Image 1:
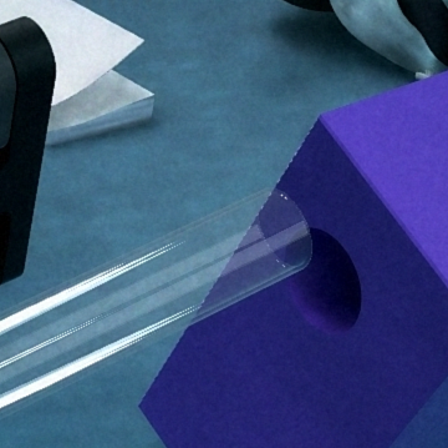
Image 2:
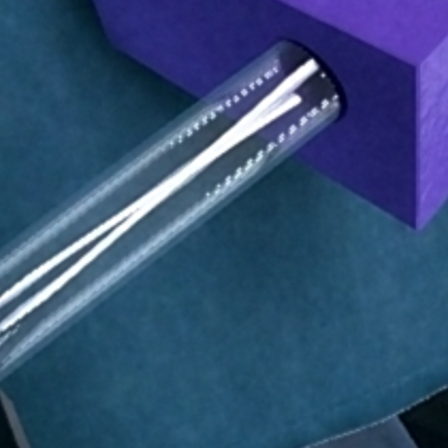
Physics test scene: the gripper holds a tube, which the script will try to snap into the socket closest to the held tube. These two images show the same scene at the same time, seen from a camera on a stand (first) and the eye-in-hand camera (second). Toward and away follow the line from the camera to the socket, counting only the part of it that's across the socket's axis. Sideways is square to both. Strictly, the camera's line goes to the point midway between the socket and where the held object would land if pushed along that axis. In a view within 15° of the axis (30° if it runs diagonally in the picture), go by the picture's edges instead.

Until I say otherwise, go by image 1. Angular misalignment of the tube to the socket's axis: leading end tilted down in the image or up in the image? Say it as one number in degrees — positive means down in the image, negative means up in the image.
-4
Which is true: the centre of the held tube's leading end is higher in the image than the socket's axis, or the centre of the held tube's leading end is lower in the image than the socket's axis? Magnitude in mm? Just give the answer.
14.0 mm higher
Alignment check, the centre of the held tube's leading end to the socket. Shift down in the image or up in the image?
Down
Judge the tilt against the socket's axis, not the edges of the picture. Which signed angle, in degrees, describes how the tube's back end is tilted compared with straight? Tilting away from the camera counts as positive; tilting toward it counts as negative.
+7°
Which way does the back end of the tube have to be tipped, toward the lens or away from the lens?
Toward the lens
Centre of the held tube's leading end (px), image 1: (284, 228)
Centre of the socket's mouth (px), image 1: (322, 281)
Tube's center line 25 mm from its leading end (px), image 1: (194, 271)
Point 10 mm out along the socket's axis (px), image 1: (289, 294)
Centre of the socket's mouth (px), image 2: (304, 80)
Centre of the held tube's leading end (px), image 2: (307, 80)
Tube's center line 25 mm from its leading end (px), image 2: (215, 150)
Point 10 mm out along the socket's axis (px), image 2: (276, 107)
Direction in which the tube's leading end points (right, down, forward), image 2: [0.74, -0.57, 0.35]
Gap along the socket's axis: 7.1 mm
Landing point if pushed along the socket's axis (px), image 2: (328, 60)
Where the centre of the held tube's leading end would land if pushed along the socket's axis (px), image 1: (307, 219)
